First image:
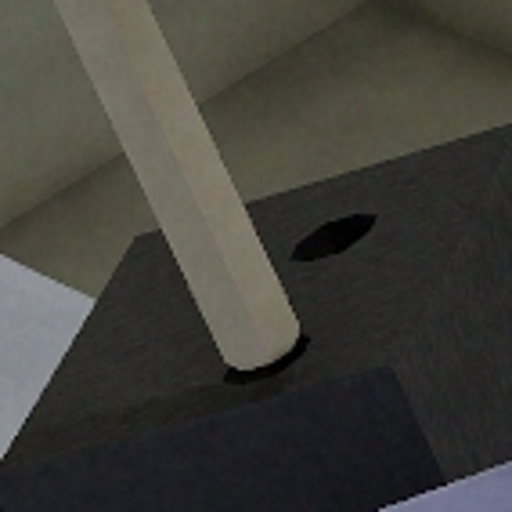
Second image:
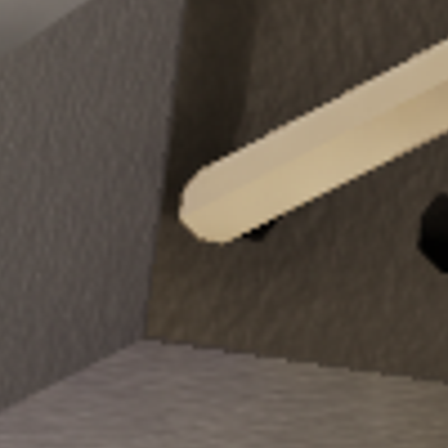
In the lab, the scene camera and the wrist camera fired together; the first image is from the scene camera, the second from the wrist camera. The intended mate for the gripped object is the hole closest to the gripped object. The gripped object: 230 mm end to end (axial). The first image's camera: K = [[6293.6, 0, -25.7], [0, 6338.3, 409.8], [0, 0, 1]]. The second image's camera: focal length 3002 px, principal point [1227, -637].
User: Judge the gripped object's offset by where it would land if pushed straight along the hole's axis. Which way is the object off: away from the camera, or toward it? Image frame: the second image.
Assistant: toward

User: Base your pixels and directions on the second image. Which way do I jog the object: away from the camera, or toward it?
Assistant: away

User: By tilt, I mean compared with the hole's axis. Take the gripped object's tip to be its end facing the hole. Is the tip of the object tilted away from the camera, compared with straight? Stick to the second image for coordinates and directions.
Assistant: No

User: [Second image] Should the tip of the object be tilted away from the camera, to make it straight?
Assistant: Yes

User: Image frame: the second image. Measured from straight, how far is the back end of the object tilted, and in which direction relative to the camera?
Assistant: 4.4°, away from the camera
